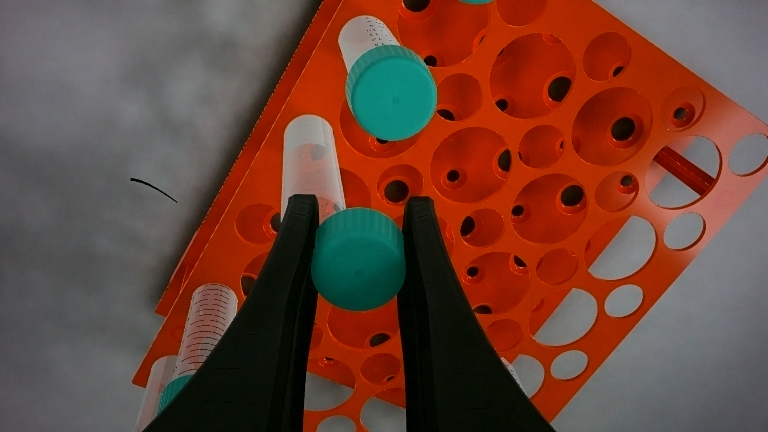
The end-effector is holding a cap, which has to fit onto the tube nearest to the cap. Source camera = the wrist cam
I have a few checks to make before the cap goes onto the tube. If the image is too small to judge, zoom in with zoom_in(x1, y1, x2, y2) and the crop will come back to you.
zoom_in(210, 20, 480, 290)
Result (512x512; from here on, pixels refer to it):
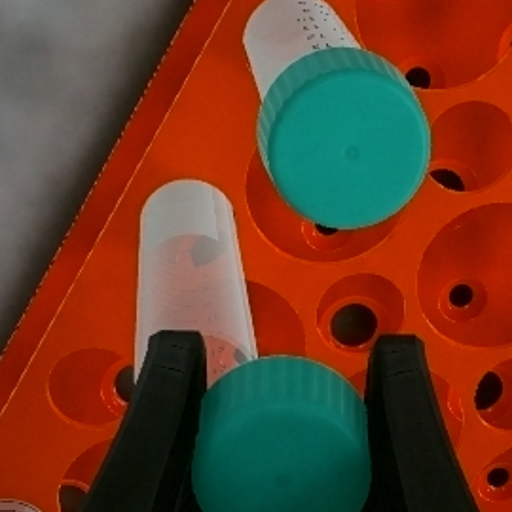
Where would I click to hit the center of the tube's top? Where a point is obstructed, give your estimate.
[198, 386]
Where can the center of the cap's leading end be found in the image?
[282, 435]
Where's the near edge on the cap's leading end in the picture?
[273, 354]
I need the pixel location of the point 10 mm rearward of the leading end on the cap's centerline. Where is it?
[281, 478]
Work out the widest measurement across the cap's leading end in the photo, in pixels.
178 px
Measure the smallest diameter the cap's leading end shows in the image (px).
156 px
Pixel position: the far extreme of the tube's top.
[206, 441]
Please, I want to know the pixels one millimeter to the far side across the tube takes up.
6.7
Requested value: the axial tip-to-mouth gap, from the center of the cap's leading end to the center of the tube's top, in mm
18.0 mm
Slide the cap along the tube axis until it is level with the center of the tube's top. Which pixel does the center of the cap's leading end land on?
[269, 367]
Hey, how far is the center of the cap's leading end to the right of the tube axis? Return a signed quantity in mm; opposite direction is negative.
9.6
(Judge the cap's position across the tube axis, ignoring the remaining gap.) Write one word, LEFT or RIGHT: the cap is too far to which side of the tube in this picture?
RIGHT
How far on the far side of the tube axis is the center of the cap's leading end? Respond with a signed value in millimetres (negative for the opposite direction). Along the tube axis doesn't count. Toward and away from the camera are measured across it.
-1.5
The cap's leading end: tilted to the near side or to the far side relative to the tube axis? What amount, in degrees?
Far side, 2°
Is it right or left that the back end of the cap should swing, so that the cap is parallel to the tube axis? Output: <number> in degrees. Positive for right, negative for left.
6
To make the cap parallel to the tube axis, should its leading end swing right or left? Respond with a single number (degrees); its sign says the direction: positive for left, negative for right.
6
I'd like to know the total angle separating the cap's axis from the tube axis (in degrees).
6°
